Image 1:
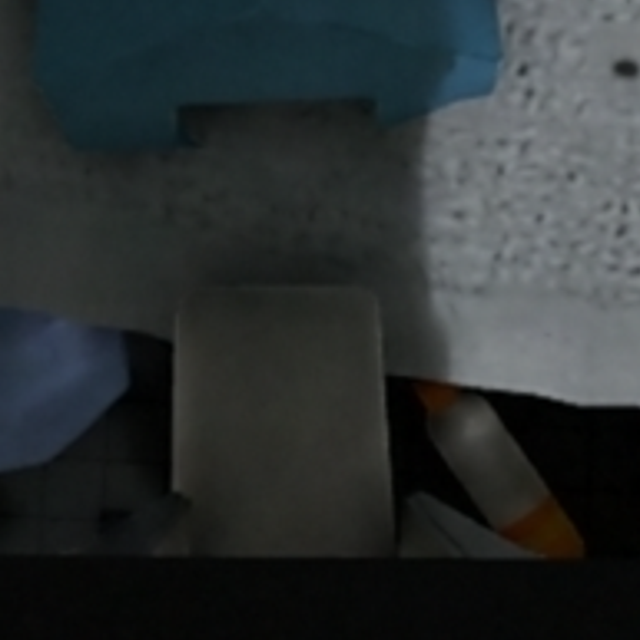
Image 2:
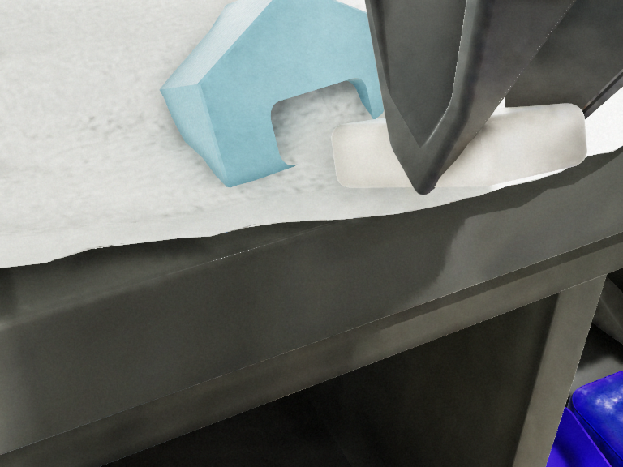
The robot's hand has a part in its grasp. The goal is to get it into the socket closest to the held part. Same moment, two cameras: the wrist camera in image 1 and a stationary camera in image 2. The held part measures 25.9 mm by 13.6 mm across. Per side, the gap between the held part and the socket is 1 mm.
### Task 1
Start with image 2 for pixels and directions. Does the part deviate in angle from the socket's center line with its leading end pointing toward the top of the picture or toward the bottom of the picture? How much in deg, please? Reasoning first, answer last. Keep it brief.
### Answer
Leading end at (377, 148)
30 mm back along its center line: (467, 144)
If it were straight, that would be at (466, 151)
The difference has a component of 6.8 px toward the top of the picture
At about 5.36 px/mm, that's 6.8 / 5.36 = 1.3 mm
Its rear end leans asin(1.3 / 30) = 2° that way, so its leading end points toward the bottom of the picture
Answer: down, 2°
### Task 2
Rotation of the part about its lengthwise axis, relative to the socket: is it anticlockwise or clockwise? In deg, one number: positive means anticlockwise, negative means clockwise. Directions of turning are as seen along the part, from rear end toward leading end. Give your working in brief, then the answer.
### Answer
Across its leading end, its midline runs from (373, 120) to (380, 176)
Matched to the socket, that would run from (370, 120) to (384, 175)
So it's rolled about 9° clockwise
Answer: -9
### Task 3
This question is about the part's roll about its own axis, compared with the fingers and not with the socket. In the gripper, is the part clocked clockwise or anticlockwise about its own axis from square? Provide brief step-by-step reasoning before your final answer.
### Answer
Across its leading end, its midline runs from (373, 120) to (380, 176)
Square in the fingers, that would run from (371, 120) to (383, 175)
So it's rolled about 6° clockwise
Answer: clockwise
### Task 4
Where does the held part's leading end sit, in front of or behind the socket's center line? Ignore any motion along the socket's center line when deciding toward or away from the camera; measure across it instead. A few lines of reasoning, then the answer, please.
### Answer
Image 2: leading end at (377, 148), socket at (324, 120)
Image 1: leading end at (274, 295), socket at (274, 122)
Let g be the gap along the axis, d the offset away from image 2's camera, and s the offset downward in image 2
s ≈ 6.3 mm
In image 2 it looks 11.6 mm out along the axis: 0.5 g + 0.87 d - 0.03 s = 11.6
In image 1 it looks 22.5 mm out along the axis: 0.93 g + 0.09 d + 0.36 s = 22.5
Solving: g = 21.6 mm, d = 1.1 mm
Answer: behind
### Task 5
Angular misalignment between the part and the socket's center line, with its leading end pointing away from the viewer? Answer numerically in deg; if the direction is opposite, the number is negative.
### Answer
-1
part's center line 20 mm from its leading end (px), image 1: (281, 454)
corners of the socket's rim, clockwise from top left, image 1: (163, 104), (379, 95), (377, 139), (177, 147)
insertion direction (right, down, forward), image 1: [-0.03, -0.88, 0.47]
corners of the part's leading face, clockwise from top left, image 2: (326, 127), (417, 113), (424, 168), (334, 186)
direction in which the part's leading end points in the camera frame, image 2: [-0.49, -0.07, 0.87]
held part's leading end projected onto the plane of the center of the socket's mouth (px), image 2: (327, 146)
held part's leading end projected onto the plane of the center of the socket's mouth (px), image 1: (271, 140)
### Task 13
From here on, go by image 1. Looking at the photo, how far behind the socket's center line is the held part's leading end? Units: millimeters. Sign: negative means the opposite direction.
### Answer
6.3
